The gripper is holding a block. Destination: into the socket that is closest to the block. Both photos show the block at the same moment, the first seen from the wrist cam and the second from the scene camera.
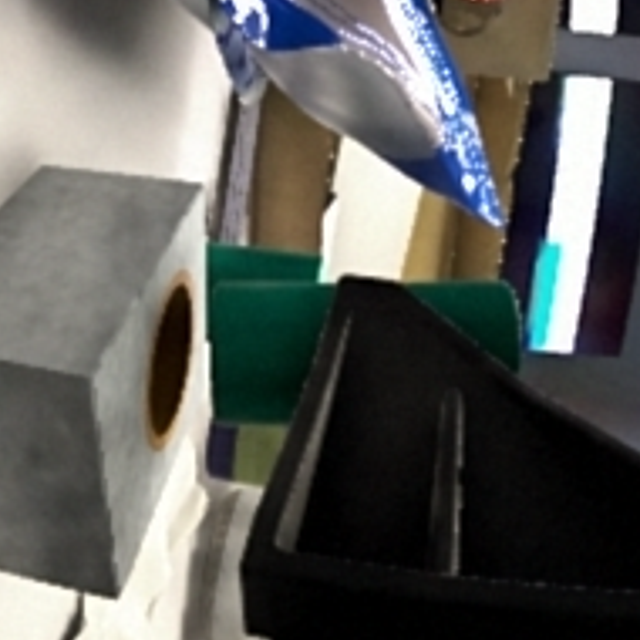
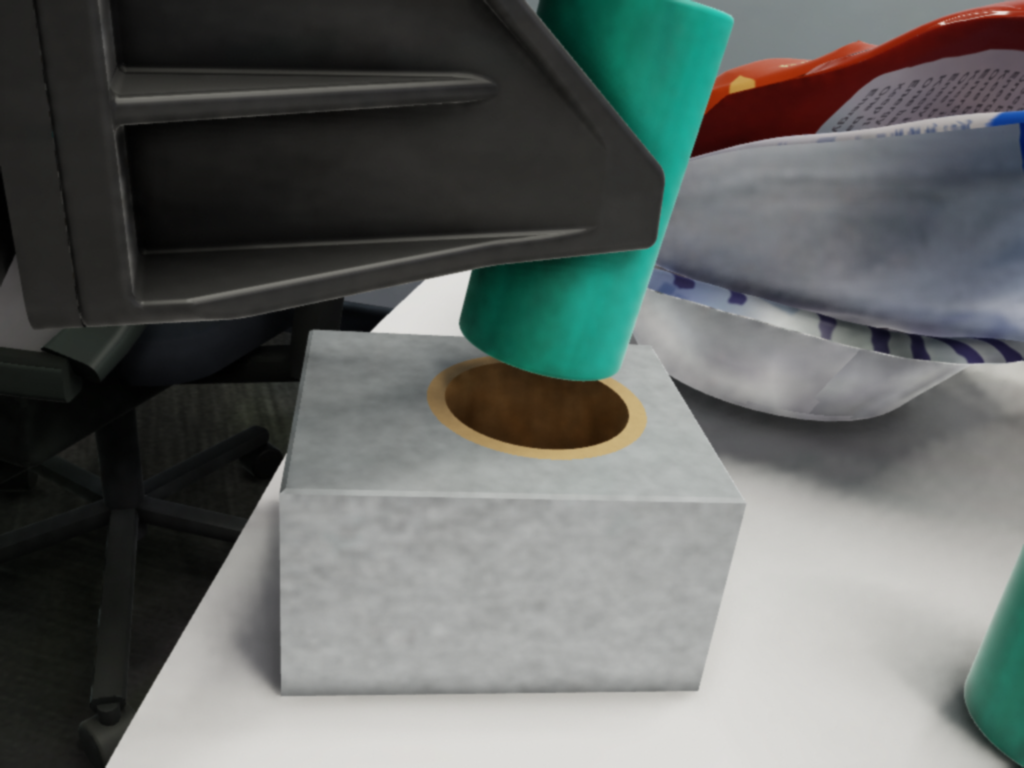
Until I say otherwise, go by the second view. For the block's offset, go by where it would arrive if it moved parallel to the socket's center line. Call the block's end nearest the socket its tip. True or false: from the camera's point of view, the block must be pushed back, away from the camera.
False
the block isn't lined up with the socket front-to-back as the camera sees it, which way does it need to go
forward, toward the camera
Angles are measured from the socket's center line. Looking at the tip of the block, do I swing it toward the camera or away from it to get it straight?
Away
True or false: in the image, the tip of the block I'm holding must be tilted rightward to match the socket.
True
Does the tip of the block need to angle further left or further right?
Further right
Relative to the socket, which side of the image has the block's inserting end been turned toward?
Left
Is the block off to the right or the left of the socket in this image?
The left
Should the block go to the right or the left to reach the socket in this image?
The right
